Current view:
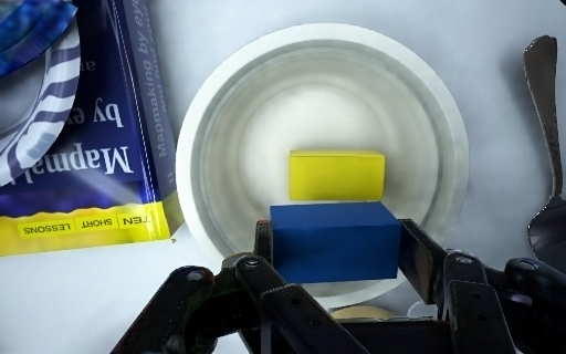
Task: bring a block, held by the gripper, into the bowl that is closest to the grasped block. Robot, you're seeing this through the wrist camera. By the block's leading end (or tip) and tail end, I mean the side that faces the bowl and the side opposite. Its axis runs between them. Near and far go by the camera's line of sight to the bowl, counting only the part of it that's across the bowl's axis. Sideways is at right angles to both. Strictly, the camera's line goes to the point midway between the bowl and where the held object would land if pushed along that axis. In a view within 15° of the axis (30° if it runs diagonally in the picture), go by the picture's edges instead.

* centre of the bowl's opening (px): [323, 177]
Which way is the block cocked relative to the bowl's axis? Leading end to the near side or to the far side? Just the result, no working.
near side
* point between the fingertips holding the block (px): [330, 235]
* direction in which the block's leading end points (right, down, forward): [-0.07, -0.29, 0.95]
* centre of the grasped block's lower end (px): [325, 227]
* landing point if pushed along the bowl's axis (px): [323, 223]
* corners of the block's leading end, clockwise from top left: [269, 205], [380, 200], [377, 249], [271, 254]
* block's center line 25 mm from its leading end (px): [335, 251]
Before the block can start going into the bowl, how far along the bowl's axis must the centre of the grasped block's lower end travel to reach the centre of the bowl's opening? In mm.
Hard to tell from nearly end-on: probably 0 to 19 mm. A look from the side would settle it.
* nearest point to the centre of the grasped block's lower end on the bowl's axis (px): [325, 179]
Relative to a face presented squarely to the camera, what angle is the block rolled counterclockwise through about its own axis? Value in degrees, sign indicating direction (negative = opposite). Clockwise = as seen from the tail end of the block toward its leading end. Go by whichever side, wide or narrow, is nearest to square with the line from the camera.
-23
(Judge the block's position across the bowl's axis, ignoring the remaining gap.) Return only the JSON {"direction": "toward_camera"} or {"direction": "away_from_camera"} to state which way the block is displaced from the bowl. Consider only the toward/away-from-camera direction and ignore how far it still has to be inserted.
{"direction": "away_from_camera"}
